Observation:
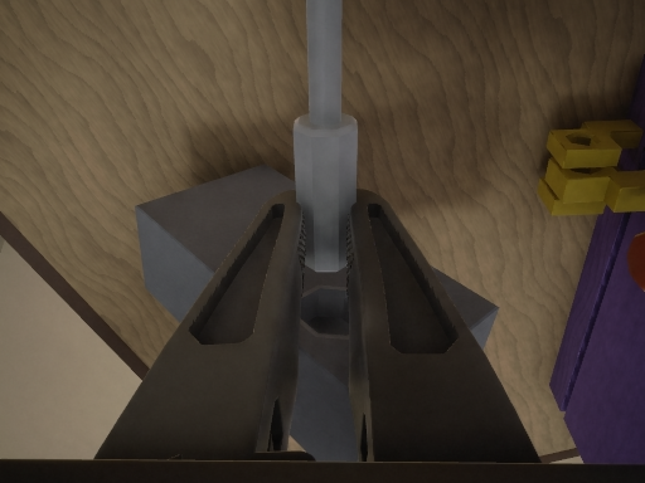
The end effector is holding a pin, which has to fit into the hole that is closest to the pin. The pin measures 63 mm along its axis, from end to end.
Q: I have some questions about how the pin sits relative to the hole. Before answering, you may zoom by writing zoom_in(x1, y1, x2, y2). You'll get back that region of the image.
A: zoom_in(150, 90, 520, 460)
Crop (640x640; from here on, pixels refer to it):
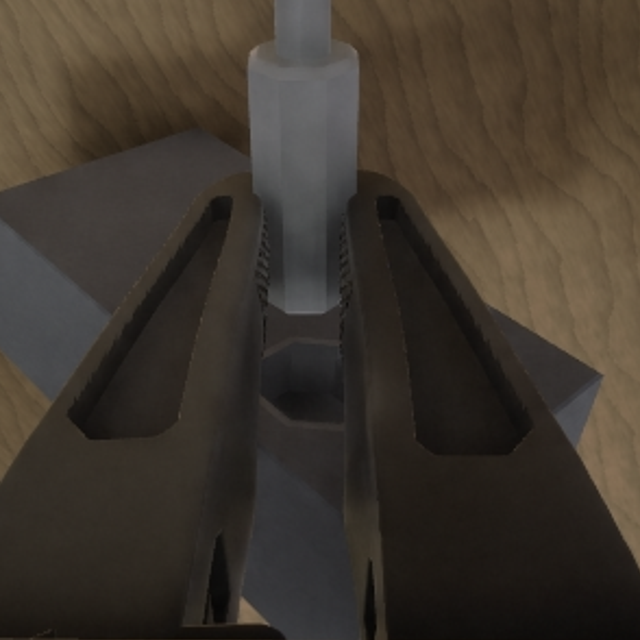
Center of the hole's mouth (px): [316, 381]
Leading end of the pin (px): [306, 290]
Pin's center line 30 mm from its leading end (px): [303, 66]
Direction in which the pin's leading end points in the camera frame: [0.01, 0.84, 0.54]
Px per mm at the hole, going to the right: 6.9
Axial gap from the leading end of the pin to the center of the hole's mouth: 20.0 mm
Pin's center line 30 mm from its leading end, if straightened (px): [333, 71]
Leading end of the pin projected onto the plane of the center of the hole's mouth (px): [292, 404]

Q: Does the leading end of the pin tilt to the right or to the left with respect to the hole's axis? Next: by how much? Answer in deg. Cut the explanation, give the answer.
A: Right, 6°

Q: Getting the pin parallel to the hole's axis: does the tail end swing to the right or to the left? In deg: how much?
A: Right, 6°

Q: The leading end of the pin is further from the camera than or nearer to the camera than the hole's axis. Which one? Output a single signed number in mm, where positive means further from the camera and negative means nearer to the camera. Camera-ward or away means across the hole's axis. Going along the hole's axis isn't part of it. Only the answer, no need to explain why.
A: -5.5

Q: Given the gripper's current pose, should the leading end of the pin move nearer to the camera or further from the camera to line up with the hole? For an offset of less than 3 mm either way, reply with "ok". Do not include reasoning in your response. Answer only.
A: Further

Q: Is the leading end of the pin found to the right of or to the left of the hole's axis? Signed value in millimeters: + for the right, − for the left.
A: -2.9
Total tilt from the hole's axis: 7°
